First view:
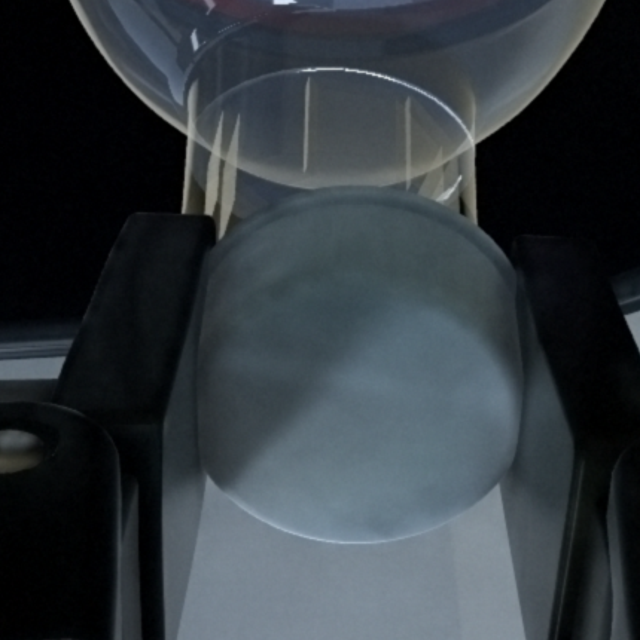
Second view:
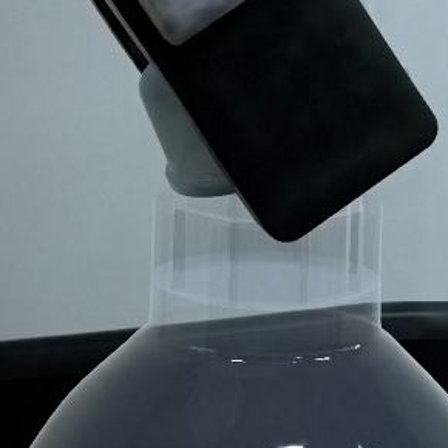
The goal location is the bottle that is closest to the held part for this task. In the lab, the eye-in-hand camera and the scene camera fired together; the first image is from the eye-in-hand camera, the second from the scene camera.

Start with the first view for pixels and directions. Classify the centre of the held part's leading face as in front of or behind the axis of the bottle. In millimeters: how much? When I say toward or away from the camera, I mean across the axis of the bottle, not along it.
behind, 3.1 mm

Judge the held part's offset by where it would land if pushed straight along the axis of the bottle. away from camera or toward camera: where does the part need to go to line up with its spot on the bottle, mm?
toward camera, 3.1 mm

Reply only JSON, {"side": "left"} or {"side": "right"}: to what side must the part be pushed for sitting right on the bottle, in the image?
{"side": "left"}

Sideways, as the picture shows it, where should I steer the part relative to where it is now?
Further left

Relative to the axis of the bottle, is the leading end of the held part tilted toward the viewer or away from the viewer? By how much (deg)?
away, 26°

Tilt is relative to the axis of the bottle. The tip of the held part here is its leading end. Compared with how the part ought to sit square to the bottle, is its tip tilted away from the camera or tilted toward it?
Away from the camera
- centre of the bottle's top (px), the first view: (330, 243)
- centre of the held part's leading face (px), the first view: (358, 334)
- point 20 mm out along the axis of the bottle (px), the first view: (326, 457)
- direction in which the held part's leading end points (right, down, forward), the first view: [-0.03, -0.59, 0.81]
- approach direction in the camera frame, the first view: [-0.02, -0.88, 0.47]
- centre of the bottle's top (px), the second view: (268, 201)
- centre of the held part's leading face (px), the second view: (291, 131)
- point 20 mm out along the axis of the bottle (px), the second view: (273, 22)
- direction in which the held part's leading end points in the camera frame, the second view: [0.36, 0.88, 0.31]
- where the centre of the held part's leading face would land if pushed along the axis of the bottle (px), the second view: (289, 195)
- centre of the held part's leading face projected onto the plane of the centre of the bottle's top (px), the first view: (358, 262)

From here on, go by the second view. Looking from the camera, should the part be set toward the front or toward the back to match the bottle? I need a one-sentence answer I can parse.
It should be set toward the front.

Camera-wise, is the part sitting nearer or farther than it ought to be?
farther

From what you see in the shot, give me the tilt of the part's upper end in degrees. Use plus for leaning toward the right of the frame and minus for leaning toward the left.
-25°

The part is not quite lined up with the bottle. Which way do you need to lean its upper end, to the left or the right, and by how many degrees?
To the right, 25°
